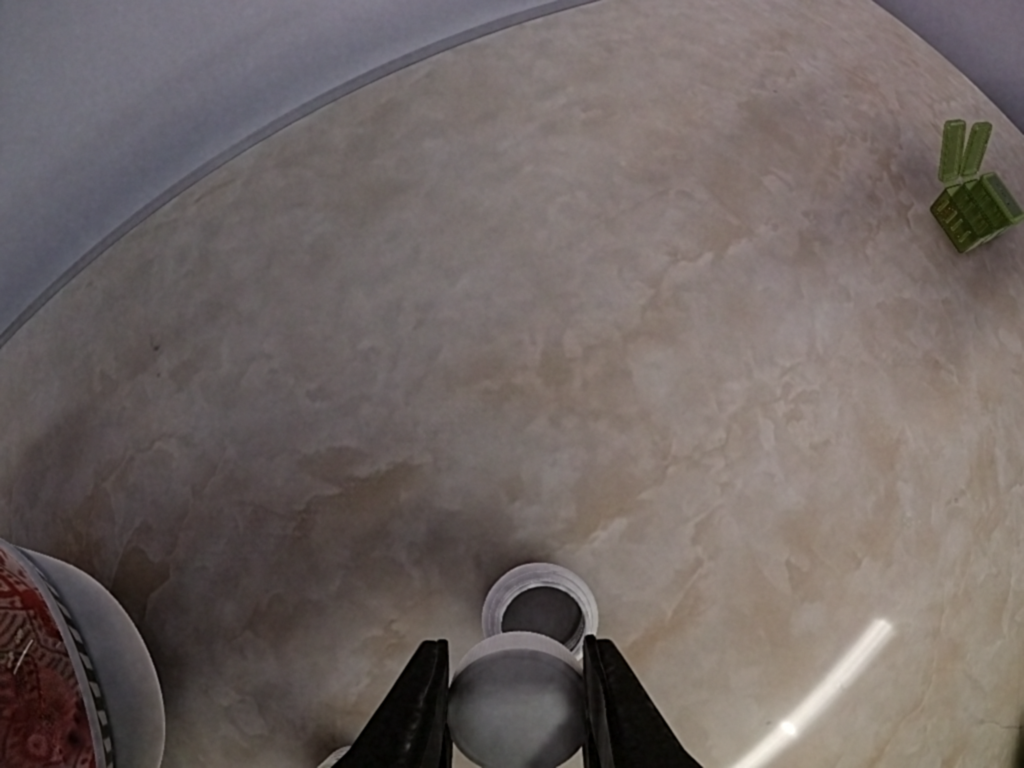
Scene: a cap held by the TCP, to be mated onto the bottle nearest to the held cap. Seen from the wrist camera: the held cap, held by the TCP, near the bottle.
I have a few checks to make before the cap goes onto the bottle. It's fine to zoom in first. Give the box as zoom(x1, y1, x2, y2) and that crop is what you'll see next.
zoom(360, 438, 690, 768)
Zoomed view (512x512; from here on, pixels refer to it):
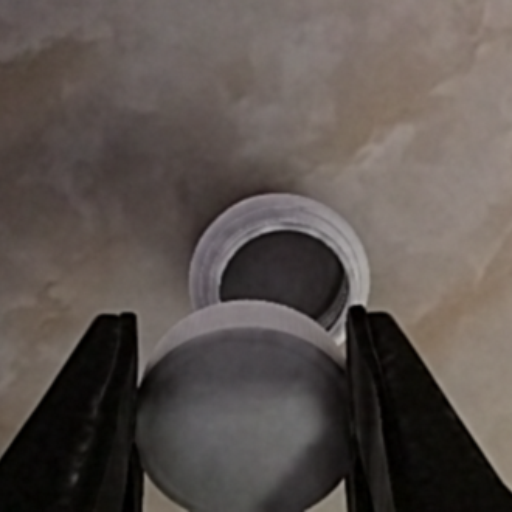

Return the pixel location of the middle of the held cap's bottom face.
(247, 396)

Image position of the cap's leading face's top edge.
(247, 299)

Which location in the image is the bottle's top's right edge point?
(358, 290)

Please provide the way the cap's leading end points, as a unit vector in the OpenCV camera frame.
[0.02, 0.22, 0.98]

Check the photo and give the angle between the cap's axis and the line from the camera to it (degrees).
22 deg

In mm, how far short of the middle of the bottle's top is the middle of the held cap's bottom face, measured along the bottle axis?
Hard to tell when looking along the axis: about 15 to 30 mm. A look from the side would settle it.

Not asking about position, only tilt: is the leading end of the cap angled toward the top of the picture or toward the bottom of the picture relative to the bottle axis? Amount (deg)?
Up, 7 deg

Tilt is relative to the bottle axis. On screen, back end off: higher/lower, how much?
Lower, 7°

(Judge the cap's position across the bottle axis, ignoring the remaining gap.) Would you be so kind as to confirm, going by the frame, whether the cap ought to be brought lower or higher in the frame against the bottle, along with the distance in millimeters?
Higher, 12 mm

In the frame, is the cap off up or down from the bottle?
down
